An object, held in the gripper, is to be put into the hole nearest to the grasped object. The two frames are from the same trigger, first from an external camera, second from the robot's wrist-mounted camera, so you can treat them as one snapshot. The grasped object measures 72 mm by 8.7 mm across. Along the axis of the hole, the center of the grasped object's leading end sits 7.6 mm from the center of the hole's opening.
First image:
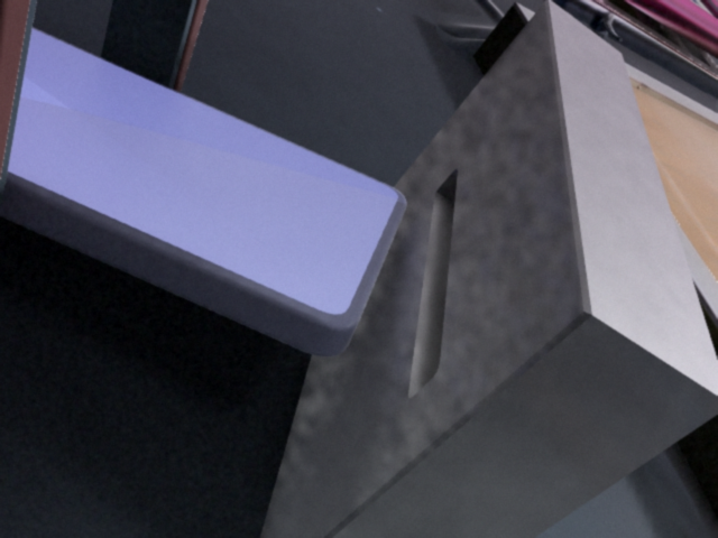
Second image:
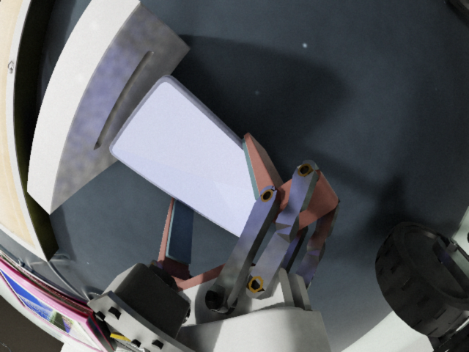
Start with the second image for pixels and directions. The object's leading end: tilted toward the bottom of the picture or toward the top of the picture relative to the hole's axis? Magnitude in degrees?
1° up

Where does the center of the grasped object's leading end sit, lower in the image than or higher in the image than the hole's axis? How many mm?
0.0 mm

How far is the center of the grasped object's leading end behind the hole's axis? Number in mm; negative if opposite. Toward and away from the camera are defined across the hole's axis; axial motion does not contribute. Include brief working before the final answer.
The second image: leading end at (131, 113), hole at (118, 103)
The first image: leading end at (381, 267), hole at (436, 265)
Let g be the gap along the axis, d the offset away from the second image's camera, and s the offset downward in the second image
s ≈ 0.0 mm
In the second image it looks 11.5 mm out along the axis: 0.92 g + 0.4 d = 11.5
In the first image it looks 6.8 mm across the axis (down is positive): 0.59 d - 0.81 s = 6.8
Solving: g = 7.5 mm, d = 11.5 mm
Answer: 11.5

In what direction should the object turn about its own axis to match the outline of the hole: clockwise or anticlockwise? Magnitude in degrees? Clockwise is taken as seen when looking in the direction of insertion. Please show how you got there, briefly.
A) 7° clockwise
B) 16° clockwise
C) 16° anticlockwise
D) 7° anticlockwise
Across its leading end, its midline runs from (109, 146) to (163, 74)
Matched to the hole, that would run from (107, 149) to (164, 73)
So it's rolled about 7° anticlockwise
Answer: A

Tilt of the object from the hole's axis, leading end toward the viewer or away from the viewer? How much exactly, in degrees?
15° toward

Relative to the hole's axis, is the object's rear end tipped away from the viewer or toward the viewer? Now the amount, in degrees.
15° away
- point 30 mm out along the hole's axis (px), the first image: (316, 189)
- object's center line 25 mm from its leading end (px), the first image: (277, 220)
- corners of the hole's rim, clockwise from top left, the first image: (458, 165), (439, 371), (407, 401), (435, 192)
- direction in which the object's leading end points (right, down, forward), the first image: [0.91, 0.41, -0.01]
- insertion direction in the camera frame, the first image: [0.83, 0.51, 0.22]
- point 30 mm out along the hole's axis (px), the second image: (154, 131)
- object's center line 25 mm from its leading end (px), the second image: (160, 135)
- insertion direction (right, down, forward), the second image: [-0.77, -0.58, -0.26]
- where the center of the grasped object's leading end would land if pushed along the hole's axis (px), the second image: (123, 107)
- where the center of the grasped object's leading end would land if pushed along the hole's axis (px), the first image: (409, 284)
